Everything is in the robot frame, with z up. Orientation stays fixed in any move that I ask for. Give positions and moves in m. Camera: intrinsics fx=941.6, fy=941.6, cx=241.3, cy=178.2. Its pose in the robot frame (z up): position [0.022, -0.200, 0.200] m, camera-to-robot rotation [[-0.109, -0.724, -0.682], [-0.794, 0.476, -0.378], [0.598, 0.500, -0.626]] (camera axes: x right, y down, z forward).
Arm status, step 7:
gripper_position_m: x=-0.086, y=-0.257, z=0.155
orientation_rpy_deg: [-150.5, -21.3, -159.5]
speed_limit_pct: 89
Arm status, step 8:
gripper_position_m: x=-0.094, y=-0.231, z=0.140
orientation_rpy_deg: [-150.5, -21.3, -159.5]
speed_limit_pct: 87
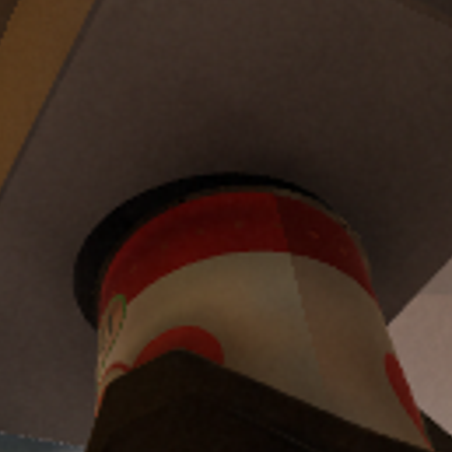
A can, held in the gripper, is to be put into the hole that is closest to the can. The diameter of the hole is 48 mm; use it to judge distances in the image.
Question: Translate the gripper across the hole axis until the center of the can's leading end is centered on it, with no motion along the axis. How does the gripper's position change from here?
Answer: x=0.001, y=0.002, z=-0.001

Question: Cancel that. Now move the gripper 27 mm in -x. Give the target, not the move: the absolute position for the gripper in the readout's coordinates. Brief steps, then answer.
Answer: Now at x=-0.094, y=-0.231, z=0.140
Move by x=-0.027, y=0.000, z=0.000
x: -0.094 - 0.027 = -0.121
y: -0.231 + 0.000 = -0.231
z: 0.140 + 0.000 = 0.140
Answer: x=-0.121, y=-0.231, z=0.140

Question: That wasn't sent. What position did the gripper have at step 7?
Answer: x=-0.086, y=-0.257, z=0.155
